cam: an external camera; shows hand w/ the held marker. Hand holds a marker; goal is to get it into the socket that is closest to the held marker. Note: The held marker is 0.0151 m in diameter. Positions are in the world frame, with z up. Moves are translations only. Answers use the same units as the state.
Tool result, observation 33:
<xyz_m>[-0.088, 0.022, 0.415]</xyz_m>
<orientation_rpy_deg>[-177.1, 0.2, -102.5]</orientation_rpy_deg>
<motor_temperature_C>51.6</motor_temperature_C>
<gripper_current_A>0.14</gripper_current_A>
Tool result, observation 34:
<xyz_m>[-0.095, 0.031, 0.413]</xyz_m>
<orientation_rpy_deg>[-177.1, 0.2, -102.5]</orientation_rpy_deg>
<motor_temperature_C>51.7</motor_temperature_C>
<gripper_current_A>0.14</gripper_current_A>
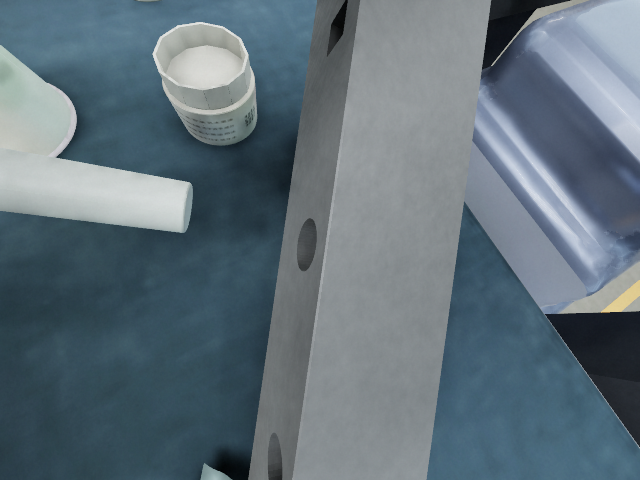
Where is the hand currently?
[-0.095, 0.031, 0.413]
